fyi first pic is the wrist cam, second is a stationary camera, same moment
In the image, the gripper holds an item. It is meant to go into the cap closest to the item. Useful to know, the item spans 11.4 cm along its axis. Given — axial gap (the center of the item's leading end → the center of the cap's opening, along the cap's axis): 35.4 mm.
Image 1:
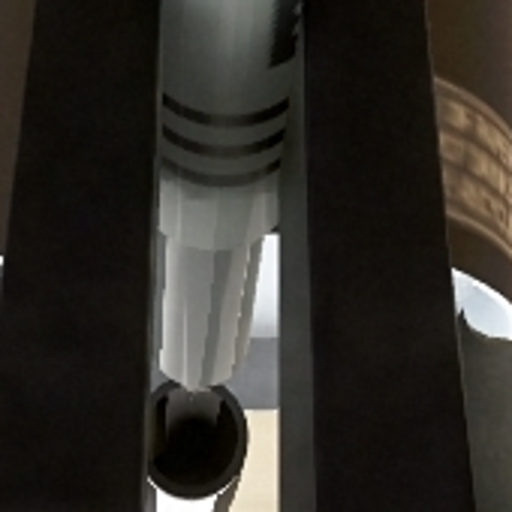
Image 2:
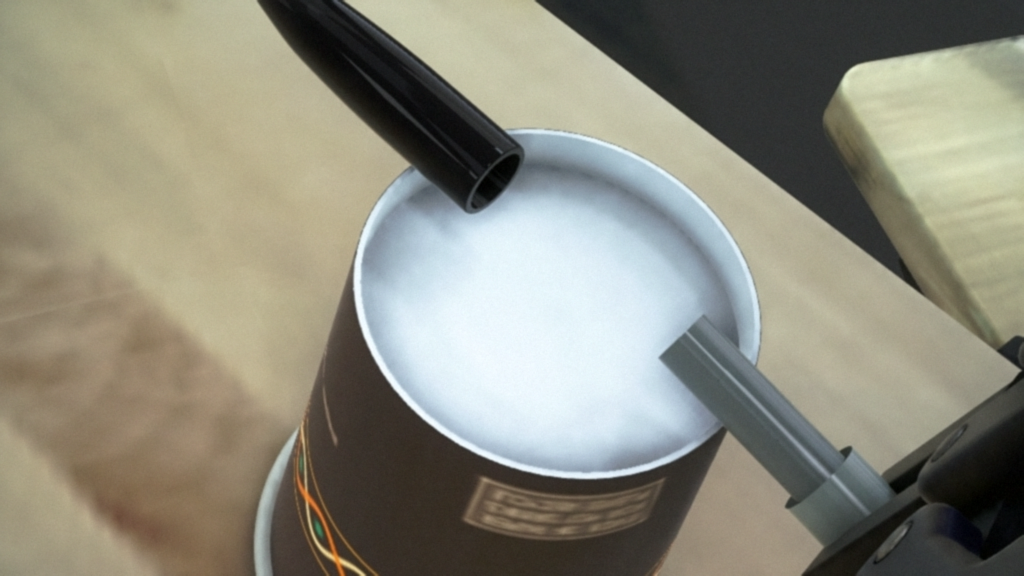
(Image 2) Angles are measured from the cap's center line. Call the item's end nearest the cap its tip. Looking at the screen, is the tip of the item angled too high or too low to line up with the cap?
Too high

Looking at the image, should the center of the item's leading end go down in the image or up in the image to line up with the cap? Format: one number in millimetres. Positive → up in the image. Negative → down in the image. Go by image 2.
-0.7

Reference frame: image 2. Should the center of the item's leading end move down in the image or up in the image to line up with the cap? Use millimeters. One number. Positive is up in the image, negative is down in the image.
-0.7

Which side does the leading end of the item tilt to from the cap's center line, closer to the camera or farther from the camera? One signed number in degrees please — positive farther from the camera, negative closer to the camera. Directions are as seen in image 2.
-7.5

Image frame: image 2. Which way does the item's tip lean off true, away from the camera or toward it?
Toward
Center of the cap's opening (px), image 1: (191, 434)
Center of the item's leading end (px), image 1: (199, 337)
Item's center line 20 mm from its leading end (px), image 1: (209, 221)
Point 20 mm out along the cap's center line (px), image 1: (199, 383)
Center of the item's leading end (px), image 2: (680, 336)
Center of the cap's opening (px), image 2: (495, 181)
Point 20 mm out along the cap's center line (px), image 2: (595, 268)
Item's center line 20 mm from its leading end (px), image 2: (783, 440)
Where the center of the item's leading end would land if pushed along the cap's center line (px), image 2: (499, 178)
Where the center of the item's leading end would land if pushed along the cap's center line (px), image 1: (185, 436)
